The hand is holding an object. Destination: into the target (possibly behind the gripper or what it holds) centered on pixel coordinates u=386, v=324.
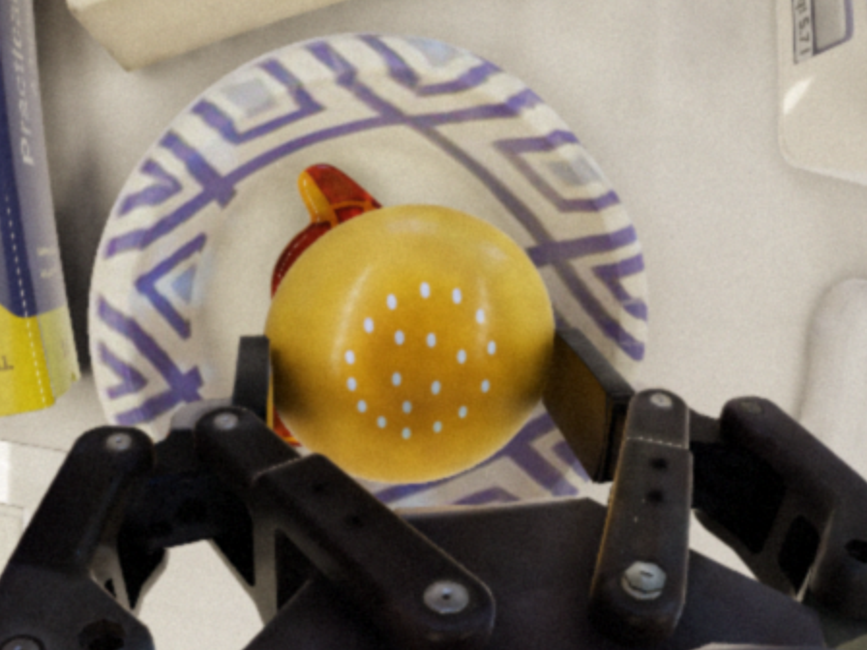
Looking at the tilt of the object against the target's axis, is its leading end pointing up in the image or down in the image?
up

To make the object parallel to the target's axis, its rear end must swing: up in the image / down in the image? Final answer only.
up

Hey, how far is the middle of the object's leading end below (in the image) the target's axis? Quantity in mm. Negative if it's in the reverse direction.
5

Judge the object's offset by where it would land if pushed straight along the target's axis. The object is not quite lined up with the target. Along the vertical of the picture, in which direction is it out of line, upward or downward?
Downward

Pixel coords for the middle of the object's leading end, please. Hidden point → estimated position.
[411, 349]

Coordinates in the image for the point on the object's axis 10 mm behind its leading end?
[419, 366]

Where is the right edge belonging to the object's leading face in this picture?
[550, 347]

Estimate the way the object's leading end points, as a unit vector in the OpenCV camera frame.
[-0.07, -0.33, 0.94]

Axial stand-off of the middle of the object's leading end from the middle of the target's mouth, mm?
Can't tell exactly when looking along the axis: about 0 to 19 mm. A side view would help.

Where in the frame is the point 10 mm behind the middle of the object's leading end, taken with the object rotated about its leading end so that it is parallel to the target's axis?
[419, 357]

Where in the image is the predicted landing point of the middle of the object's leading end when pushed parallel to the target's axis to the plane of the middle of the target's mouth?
[405, 344]
